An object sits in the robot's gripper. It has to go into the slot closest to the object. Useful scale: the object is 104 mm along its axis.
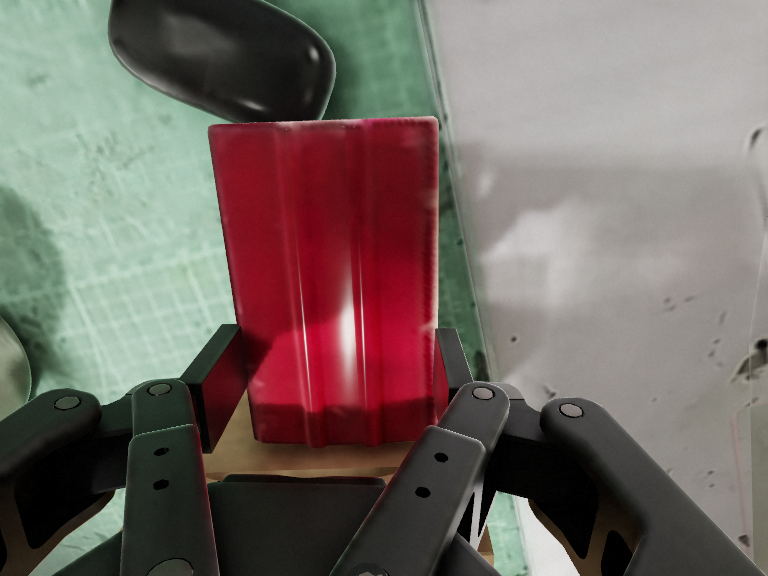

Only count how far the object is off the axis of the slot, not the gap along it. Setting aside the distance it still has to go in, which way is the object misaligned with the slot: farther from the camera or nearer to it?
Farther
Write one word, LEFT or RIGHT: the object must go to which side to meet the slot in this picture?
LEFT
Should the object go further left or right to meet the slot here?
left
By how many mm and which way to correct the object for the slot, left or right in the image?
15 mm left
